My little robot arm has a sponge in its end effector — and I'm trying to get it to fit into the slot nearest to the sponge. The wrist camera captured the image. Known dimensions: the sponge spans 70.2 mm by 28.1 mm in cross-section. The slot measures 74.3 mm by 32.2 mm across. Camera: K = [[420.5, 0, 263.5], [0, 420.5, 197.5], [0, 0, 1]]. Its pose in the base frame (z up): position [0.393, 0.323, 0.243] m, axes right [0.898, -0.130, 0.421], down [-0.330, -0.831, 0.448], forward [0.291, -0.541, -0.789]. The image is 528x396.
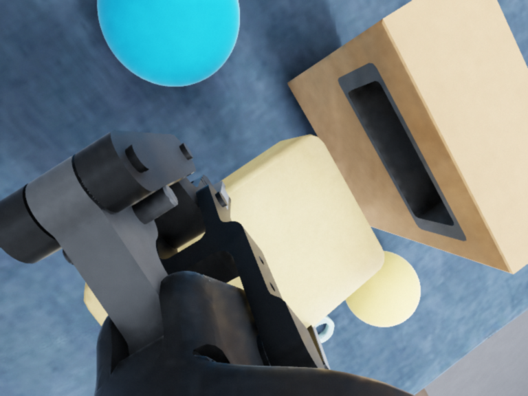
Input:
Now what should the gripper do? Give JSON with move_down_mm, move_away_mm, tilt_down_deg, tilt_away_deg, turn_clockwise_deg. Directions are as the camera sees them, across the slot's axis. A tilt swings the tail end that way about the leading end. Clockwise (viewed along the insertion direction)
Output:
{"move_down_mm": 0.3, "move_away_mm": -2.4, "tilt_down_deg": -3, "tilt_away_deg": 9, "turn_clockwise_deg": -2}
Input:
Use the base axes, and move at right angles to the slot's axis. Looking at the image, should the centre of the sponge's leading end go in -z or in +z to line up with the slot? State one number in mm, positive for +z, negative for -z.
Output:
2
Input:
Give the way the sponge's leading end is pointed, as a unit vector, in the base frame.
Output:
[0.97, 0.21, -0.14]
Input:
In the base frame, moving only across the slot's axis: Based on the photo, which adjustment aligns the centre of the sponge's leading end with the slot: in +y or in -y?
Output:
+y
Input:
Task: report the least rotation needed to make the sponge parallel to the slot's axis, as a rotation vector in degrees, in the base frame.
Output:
[2, -8, 4]
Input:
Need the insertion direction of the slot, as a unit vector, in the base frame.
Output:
[0.96, 0.28, 0.00]
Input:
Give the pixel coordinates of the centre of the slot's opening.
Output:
(399, 156)
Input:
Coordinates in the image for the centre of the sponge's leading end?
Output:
(339, 196)
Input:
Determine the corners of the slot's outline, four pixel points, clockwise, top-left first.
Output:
(346, 92), (378, 79), (456, 226), (415, 217)
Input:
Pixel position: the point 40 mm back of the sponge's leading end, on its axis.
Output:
(272, 247)
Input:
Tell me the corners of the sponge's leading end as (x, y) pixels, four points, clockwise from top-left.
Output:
(293, 140), (321, 133), (388, 255), (354, 247)
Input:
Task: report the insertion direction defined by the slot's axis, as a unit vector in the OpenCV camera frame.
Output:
[0.83, -0.55, 0.13]
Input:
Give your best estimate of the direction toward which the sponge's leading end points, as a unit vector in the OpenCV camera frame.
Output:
[0.78, -0.56, 0.28]
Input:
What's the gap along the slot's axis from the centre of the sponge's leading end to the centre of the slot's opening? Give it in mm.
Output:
34 mm
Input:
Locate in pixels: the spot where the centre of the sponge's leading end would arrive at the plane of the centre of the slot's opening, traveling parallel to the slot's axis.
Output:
(396, 157)
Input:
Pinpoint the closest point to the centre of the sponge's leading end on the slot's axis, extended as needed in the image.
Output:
(341, 195)
